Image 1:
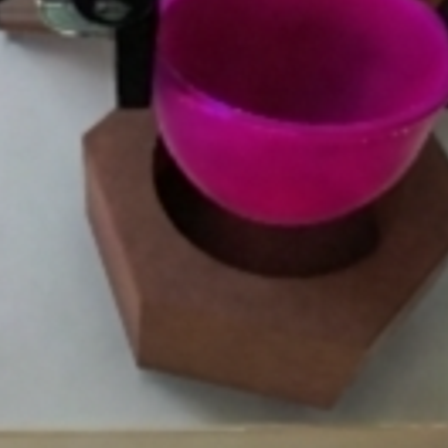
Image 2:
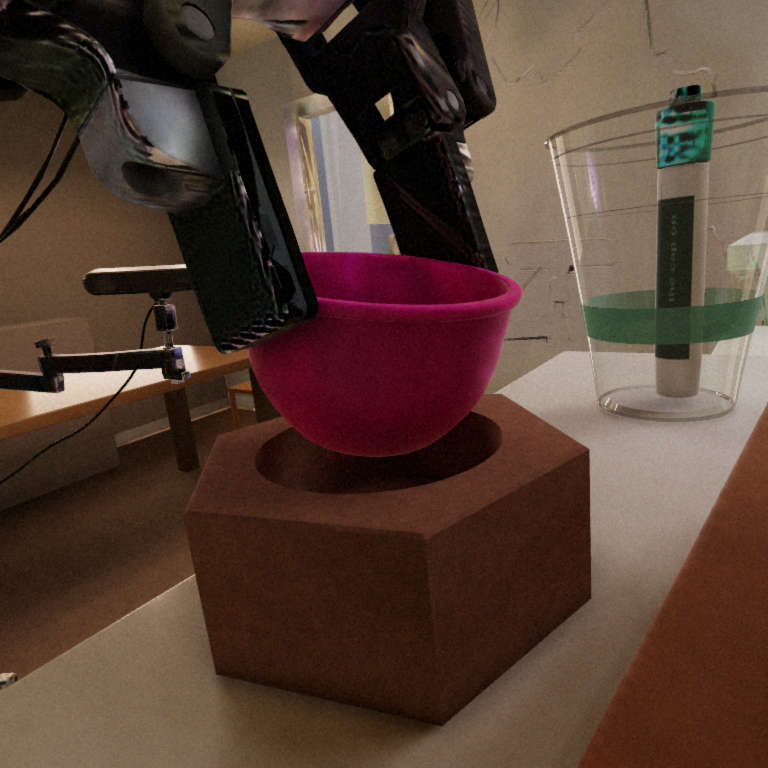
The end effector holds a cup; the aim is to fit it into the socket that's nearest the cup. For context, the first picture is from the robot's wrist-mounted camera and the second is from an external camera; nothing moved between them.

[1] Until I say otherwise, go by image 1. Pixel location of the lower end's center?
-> [274, 171]
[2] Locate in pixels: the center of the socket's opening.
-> [275, 169]
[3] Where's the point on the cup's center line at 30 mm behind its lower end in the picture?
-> [296, 56]
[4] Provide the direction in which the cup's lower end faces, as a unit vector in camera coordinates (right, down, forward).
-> [0.01, 0.74, 0.67]
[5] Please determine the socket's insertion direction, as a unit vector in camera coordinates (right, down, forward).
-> [0.02, 0.58, 0.82]
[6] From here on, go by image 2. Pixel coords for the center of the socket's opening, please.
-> [378, 439]
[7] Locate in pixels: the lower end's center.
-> [368, 422]
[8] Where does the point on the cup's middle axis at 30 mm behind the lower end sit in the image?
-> [376, 294]
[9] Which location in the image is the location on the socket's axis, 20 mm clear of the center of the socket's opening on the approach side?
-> [368, 354]
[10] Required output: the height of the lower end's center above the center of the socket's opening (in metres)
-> 0.0035 m
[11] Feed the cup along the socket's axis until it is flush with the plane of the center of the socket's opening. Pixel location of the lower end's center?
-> [370, 436]
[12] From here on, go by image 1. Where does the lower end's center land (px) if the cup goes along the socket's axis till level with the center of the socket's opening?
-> [272, 180]
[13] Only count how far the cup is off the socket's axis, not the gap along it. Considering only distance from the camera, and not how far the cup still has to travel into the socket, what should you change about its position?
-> Move it farther from the camera
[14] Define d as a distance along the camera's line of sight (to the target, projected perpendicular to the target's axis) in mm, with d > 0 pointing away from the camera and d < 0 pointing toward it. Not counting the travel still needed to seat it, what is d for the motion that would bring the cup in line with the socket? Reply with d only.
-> 3.4
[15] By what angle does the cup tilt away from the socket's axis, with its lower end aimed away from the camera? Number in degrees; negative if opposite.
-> -12.1
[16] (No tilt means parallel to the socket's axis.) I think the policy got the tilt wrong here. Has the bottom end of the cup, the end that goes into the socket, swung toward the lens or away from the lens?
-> toward
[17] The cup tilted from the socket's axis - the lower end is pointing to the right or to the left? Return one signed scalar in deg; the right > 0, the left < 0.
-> +3.3
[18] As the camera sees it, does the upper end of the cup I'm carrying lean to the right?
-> No
